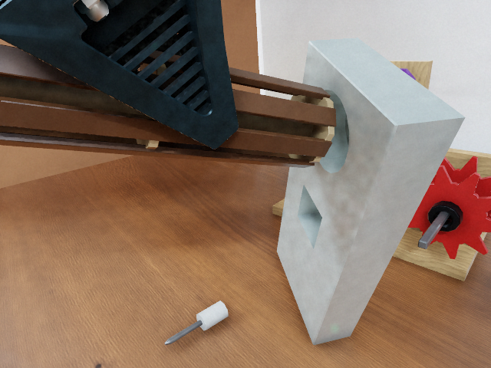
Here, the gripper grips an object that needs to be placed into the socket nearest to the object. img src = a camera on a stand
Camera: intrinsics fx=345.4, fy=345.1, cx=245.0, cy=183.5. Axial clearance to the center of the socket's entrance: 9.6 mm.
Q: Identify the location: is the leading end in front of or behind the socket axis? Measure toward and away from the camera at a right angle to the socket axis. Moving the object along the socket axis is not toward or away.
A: Behind
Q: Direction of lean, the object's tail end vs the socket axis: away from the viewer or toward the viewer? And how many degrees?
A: Toward, 16.6°
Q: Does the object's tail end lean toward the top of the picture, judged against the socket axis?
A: Yes
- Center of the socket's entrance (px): (328, 132)
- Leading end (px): (308, 127)
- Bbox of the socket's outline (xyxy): [311, 89, 349, 172]
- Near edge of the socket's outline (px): (349, 130)
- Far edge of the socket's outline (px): (311, 133)
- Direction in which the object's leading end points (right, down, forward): [0.87, 0.04, 0.49]
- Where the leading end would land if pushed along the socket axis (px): (324, 126)
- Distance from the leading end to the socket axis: 5.1 mm
